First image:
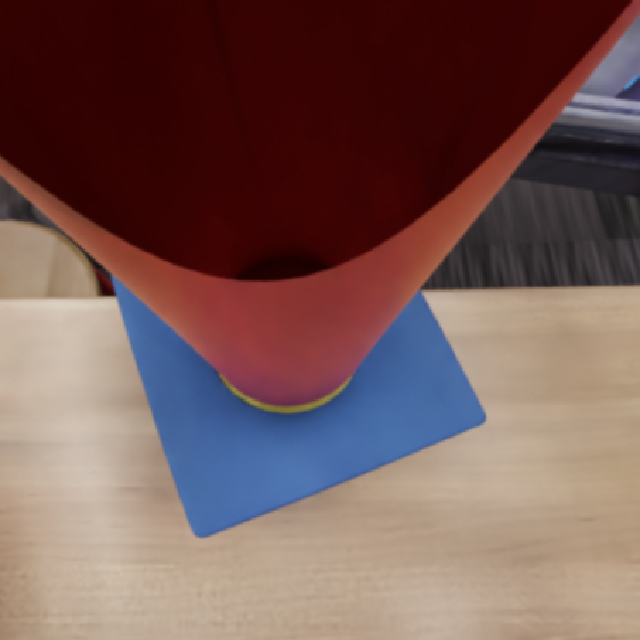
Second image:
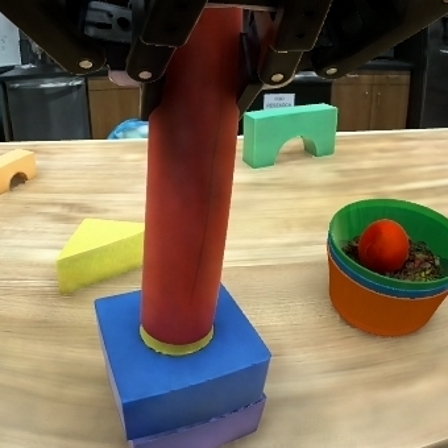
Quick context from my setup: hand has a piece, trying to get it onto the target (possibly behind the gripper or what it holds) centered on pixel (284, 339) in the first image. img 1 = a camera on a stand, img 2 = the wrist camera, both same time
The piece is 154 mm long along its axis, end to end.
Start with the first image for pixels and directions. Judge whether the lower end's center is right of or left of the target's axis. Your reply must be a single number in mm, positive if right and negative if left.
+0.2

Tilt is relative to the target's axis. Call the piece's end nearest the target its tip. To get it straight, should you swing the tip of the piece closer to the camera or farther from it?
closer

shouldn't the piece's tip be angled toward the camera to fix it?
yes

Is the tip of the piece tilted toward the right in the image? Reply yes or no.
yes

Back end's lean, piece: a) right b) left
b

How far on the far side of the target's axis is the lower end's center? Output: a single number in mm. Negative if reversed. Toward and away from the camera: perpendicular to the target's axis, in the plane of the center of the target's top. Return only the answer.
+0.2
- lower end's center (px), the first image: (286, 329)
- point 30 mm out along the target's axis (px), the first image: (291, 264)
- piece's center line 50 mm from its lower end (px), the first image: (263, 97)
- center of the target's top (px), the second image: (177, 327)
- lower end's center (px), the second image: (176, 320)
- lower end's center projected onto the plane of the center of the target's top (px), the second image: (176, 327)
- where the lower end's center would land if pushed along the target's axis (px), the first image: (285, 338)
